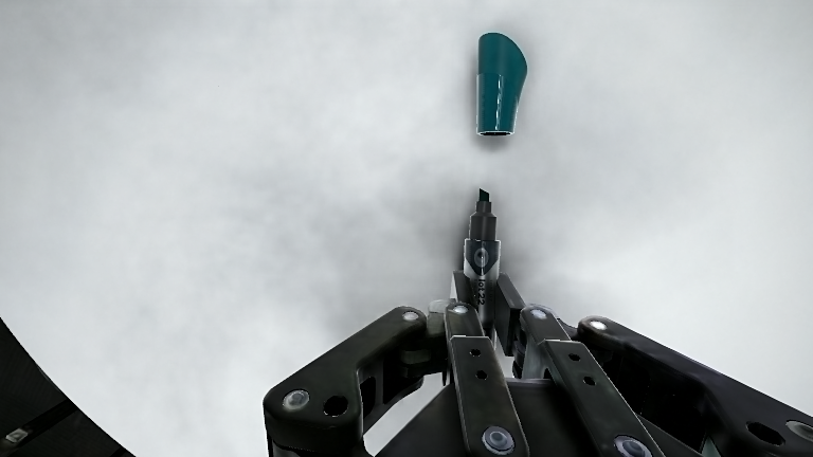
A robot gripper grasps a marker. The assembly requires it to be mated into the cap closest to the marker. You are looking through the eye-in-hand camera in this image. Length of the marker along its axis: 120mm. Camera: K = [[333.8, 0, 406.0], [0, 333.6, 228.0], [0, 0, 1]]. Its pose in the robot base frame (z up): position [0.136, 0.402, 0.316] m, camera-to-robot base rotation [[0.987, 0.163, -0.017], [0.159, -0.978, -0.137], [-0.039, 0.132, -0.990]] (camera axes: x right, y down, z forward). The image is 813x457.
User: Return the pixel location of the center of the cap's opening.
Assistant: [495, 133]

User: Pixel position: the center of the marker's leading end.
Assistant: [482, 188]

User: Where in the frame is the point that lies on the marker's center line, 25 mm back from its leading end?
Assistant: [480, 241]

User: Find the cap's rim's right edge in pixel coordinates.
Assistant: [510, 133]

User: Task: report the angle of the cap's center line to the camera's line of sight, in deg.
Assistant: 83

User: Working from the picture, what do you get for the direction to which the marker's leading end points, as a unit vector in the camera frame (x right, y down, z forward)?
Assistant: [0.04, -1.00, -0.02]

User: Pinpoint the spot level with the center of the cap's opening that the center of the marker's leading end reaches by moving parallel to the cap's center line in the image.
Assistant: [485, 134]

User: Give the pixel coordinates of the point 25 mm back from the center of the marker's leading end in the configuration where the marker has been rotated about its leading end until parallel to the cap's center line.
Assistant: [479, 240]

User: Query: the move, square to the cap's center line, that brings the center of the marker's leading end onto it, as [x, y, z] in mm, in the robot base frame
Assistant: [3.7, 0.5, 2.3]

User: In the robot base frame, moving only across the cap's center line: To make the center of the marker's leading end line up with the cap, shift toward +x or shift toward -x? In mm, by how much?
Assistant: 3.7 mm +x

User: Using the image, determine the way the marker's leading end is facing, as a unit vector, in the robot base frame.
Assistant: [-0.13, 0.99, -0.11]

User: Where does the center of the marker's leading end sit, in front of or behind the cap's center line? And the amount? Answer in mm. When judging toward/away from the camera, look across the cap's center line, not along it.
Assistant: Hard to tell from this view: probably between 7.0 mm in front and 9.0 mm behind. A closer look or another angle would help.

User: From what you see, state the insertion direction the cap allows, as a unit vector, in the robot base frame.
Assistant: [-0.14, 0.99, 0.02]

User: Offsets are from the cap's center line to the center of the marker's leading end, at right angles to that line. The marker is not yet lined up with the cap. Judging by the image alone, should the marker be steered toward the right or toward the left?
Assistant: Toward the right

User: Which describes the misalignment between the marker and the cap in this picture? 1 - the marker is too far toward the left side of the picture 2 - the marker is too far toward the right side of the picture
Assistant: 1
